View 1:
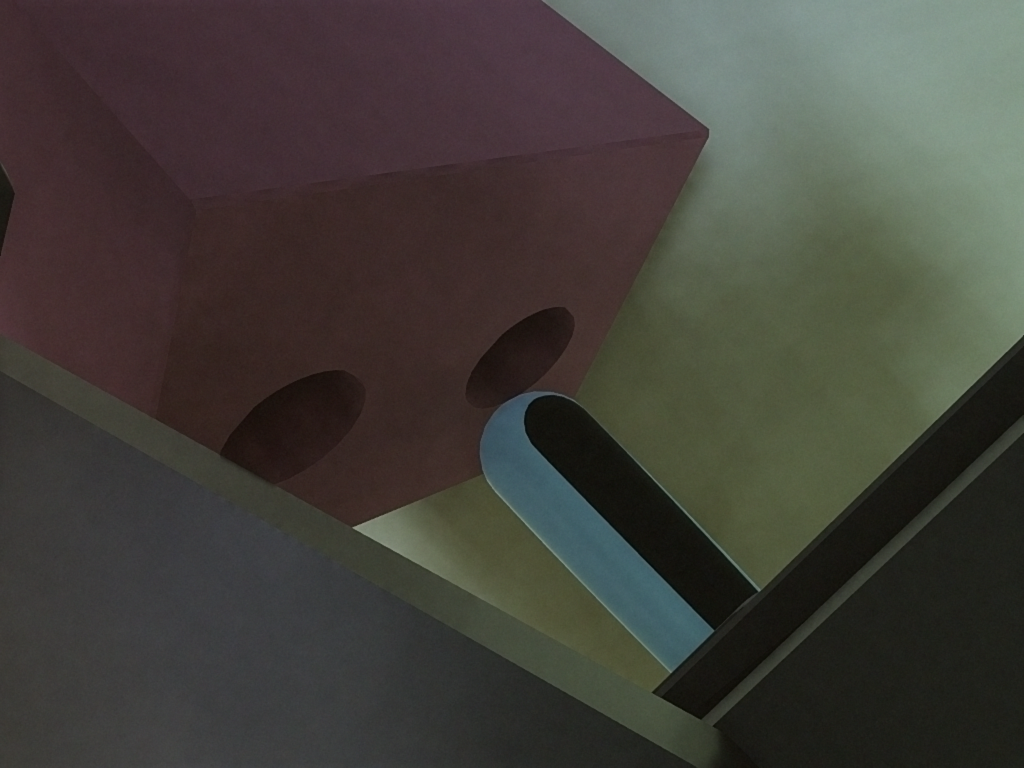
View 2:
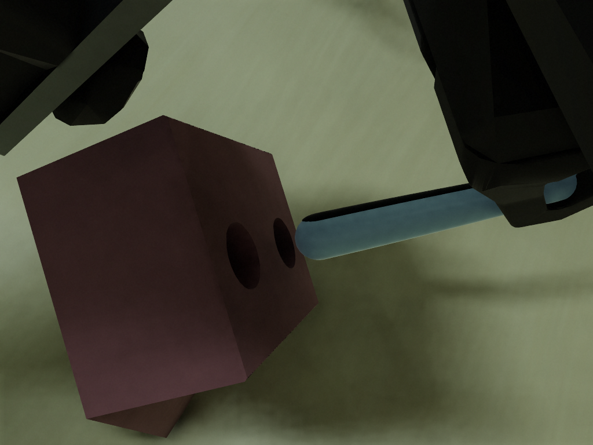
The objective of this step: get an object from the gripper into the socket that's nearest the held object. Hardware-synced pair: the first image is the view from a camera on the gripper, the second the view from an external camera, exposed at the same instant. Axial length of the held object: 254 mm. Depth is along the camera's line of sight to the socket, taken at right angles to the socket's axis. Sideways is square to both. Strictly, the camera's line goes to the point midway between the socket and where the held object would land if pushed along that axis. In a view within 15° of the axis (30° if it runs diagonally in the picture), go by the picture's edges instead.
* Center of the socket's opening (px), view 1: (521, 358)
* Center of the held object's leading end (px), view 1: (501, 408)
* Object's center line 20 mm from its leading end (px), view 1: (618, 532)
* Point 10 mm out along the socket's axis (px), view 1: (574, 411)
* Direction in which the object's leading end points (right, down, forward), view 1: [-0.66, -0.69, 0.29]
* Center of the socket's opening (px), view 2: (284, 242)
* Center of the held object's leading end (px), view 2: (295, 241)
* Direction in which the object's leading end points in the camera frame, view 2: [-0.97, 0.20, 0.16]
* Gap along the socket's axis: 5.7 mm
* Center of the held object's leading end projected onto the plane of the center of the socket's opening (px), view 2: (277, 247)
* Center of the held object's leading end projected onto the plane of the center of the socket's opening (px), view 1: (471, 378)

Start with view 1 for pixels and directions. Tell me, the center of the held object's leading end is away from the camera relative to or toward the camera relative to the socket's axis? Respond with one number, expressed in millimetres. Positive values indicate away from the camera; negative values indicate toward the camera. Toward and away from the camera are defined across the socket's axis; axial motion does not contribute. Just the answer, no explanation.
-5.8

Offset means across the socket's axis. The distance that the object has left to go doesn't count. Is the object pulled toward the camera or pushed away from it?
pulled

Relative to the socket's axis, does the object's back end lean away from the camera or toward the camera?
Away

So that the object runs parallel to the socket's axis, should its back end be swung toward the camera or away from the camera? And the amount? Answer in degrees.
8° toward
